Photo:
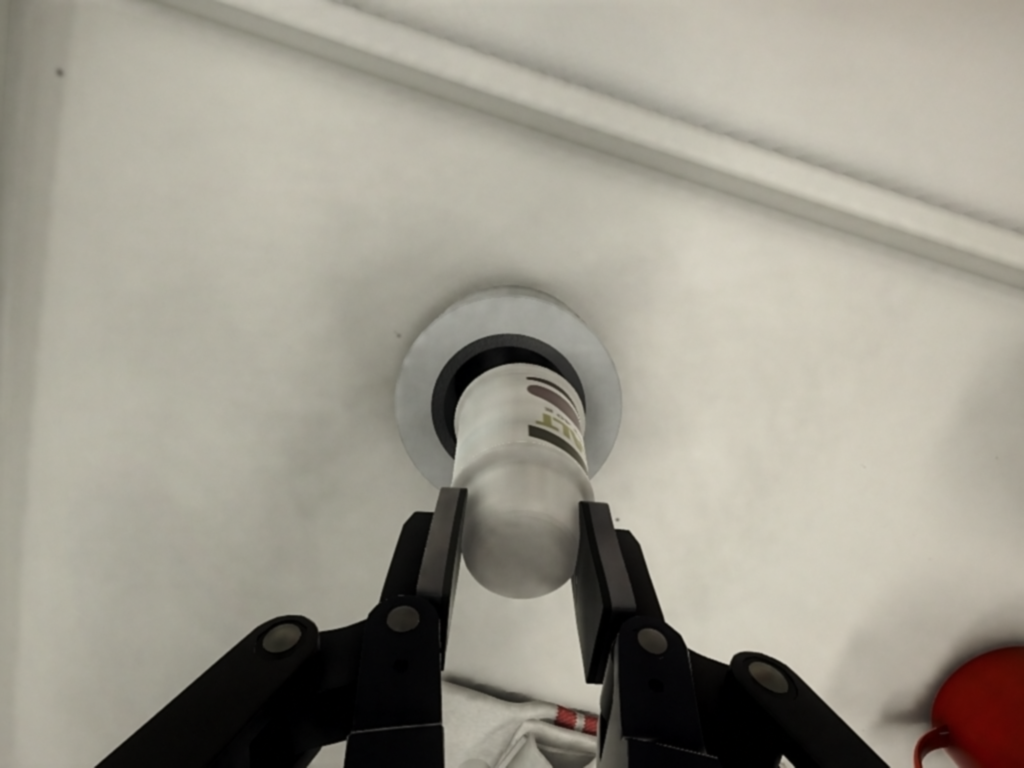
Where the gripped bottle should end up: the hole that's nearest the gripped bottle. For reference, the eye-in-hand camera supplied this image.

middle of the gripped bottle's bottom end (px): [519, 422]
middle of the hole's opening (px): [508, 410]
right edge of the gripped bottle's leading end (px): [584, 422]
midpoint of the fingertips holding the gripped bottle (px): [521, 520]
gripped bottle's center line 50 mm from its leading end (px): [521, 510]
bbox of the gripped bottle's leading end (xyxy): [455, 362, 584, 477]
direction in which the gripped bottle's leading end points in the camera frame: [0.00, -0.41, 0.91]
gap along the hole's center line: 7 mm
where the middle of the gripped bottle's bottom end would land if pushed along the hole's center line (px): [519, 416]
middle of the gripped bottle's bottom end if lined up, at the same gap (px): [508, 416]

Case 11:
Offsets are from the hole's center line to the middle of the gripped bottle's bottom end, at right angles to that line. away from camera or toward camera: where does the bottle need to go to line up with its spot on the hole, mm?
toward camera, 2 mm

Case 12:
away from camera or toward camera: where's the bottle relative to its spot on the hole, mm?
away from camera, 2 mm

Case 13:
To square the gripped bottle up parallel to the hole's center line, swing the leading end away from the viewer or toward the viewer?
away
